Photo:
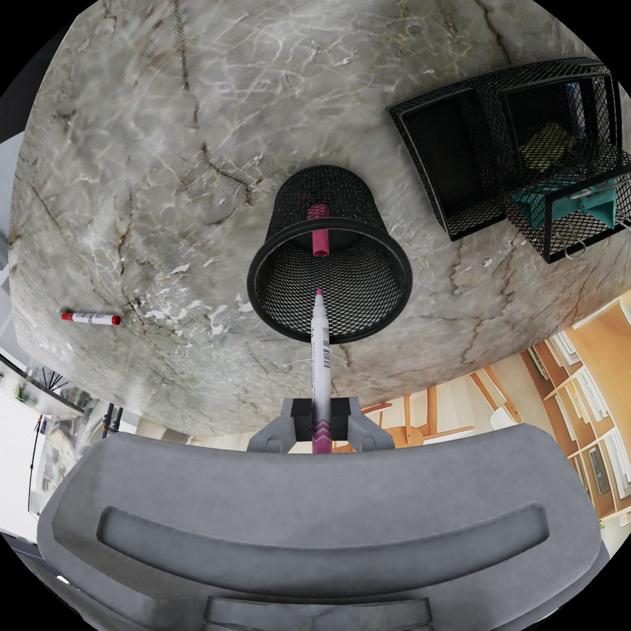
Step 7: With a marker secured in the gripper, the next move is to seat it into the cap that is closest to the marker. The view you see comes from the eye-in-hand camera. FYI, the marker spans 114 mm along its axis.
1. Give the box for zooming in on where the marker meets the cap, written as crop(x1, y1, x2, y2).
crop(250, 240, 370, 360)
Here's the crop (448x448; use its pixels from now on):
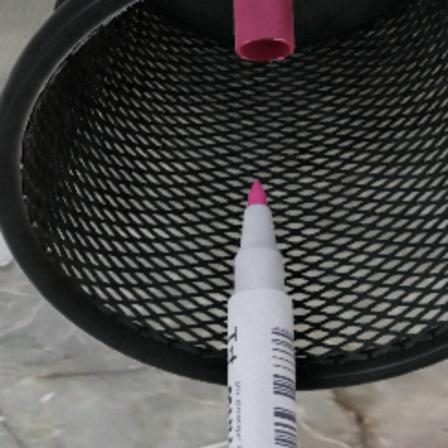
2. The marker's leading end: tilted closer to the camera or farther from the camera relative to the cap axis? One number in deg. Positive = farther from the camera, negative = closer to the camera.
17
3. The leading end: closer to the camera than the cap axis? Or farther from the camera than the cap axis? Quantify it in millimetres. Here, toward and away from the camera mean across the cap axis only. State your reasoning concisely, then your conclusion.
Leading end at (257, 181), cap at (265, 49)
Gap along the axis ≈ 23.3 mm
Pushed straight in, it lands at (253, 61)
Its miss has a component of 11.5 px farther from the camera
Scale that way ≈ 2.24 px/mm
Offset = 11.5 / 2.24 = 5.1 mm
=> farther, 5.1 mm
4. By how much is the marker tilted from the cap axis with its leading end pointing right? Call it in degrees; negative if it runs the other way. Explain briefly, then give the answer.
Leading end at (257, 181)
30 mm back along its center line: (260, 334)
If it were straight, that would be at (262, 349)
The difference has a component of 0.7 px left
At about 5.95 px/mm, that's 0.7 / 5.95 = 0.1 mm
Its rear end leans asin(0.1 / 30) = 0° that way
=> 0
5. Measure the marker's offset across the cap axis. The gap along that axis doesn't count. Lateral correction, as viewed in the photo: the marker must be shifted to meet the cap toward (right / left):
Right
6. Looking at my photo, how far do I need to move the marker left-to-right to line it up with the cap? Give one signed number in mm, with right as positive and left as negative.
+2.3 mm
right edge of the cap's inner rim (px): (290, 49)
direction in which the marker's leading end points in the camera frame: [-0.01, -0.88, 0.47]
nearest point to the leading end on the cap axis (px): (269, 172)
